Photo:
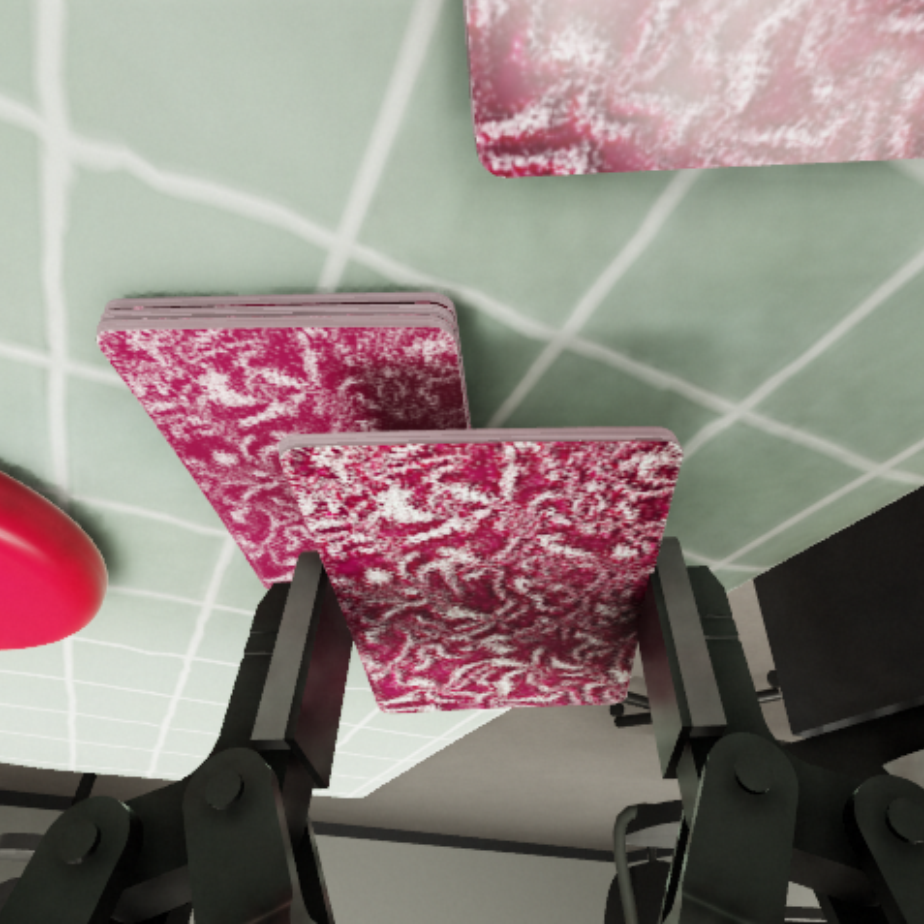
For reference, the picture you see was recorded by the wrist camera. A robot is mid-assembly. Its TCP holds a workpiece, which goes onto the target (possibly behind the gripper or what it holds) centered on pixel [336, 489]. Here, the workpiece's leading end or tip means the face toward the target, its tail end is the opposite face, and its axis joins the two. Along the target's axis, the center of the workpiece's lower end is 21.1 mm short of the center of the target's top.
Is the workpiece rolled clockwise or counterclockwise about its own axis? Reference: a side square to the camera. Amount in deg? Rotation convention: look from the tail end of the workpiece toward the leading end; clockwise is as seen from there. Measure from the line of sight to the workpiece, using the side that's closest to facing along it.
3 degrees counterclockwise
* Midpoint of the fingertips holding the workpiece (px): [490, 579]
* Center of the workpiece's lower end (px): [490, 592]
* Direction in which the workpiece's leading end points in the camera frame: [0.00, -0.72, 0.70]
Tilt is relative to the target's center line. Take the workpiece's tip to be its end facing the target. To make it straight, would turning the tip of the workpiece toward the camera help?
Yes
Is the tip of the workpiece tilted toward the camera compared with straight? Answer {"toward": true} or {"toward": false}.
{"toward": false}
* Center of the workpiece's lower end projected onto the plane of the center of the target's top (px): [493, 501]
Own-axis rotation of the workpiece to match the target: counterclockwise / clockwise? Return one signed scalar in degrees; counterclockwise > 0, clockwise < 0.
0
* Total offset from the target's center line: 32.6 mm
